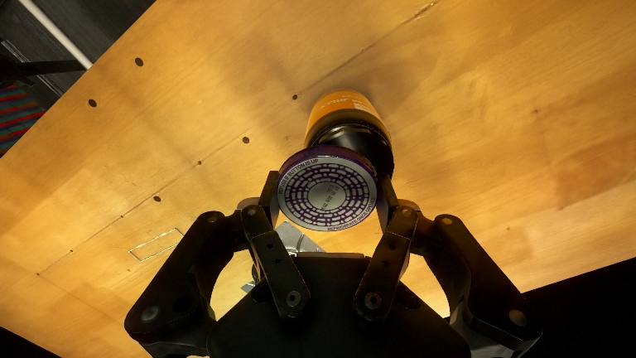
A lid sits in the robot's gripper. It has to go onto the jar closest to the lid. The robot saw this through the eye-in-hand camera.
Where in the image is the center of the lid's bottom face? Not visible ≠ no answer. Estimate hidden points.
x=326, y=188

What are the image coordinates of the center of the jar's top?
x=350, y=172

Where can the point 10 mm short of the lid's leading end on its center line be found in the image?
x=326, y=198

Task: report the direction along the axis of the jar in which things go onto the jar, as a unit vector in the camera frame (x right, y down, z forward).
[0.03, -0.48, 0.88]

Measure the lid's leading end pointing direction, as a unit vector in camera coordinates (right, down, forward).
[0.02, -0.62, 0.79]

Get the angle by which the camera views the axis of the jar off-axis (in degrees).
27

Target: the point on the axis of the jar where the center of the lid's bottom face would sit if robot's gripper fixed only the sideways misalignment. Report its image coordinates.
x=351, y=180

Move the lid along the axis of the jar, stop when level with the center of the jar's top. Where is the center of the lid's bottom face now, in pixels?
x=326, y=180

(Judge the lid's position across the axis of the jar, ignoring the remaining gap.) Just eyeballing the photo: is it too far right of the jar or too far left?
It's too far left.

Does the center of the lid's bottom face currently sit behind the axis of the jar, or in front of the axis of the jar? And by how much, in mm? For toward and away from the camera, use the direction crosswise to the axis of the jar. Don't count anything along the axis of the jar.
4.5 mm behind

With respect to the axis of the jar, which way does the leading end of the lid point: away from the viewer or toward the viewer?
toward

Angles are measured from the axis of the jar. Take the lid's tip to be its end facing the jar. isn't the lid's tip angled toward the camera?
yes
